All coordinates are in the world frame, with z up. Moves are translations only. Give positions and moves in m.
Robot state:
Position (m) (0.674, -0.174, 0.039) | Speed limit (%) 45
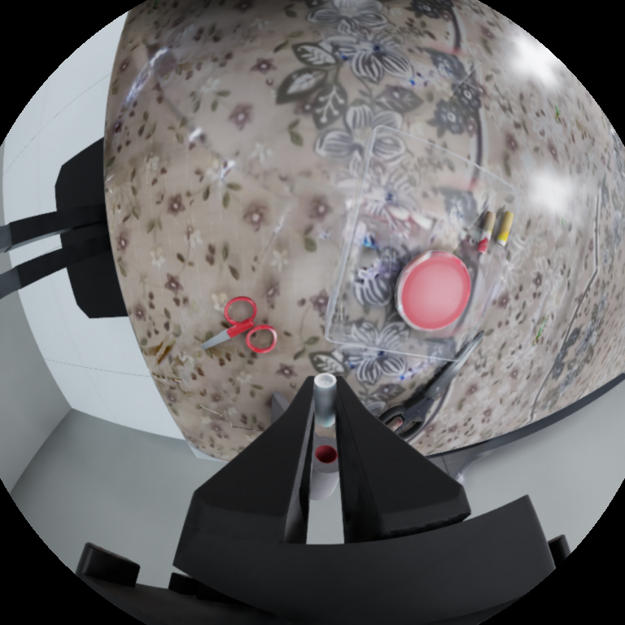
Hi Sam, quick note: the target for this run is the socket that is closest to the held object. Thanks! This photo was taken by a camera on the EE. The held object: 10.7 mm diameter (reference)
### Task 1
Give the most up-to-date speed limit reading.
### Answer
45%
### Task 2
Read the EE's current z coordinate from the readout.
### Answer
0.039 m
